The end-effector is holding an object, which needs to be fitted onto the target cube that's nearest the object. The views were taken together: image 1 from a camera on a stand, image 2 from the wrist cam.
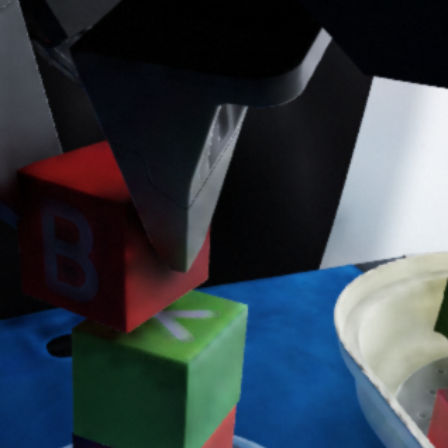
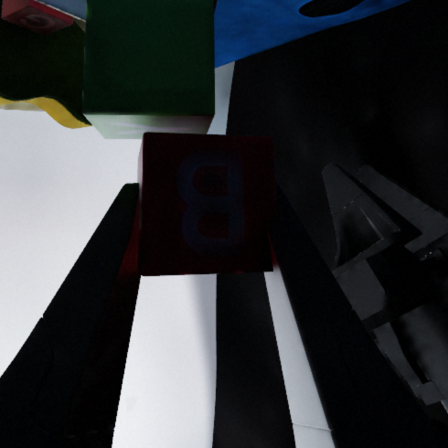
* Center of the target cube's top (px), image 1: (165, 315)
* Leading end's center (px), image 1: (119, 286)
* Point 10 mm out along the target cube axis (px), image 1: (167, 277)
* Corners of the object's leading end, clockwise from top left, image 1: (20, 293), (114, 246), (209, 279), (126, 336)
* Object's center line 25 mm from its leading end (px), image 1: (118, 187)
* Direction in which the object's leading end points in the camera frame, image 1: [-0.13, 0.90, 0.41]
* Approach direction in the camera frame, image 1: [-0.14, 0.92, 0.37]
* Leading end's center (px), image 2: (199, 147)
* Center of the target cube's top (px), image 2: (152, 129)
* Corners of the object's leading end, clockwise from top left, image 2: (143, 130), (274, 135), (239, 159), (137, 156)
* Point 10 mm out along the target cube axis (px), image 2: (151, 168)
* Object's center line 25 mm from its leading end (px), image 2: (199, 249)
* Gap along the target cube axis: 4.7 mm
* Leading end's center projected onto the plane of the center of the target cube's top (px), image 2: (199, 128)
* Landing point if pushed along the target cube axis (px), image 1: (119, 304)
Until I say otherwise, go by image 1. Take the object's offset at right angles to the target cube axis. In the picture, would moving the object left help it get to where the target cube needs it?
No
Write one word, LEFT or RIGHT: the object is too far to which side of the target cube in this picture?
LEFT
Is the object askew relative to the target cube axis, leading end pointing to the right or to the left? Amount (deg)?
Right, 1°
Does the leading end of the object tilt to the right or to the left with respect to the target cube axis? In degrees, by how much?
Right, 1°
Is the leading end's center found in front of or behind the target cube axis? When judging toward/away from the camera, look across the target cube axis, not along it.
Behind
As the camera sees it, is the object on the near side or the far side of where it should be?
the far side
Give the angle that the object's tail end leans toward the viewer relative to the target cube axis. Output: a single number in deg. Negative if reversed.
2
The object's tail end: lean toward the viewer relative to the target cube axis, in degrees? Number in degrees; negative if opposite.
2
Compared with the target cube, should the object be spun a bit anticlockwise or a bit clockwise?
anticlockwise
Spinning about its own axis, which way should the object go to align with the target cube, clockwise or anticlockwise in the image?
It should go anticlockwise.
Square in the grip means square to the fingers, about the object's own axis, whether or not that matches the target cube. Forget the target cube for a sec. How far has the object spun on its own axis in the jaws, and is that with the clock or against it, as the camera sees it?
12 degrees with the clock
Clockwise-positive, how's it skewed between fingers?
+12°
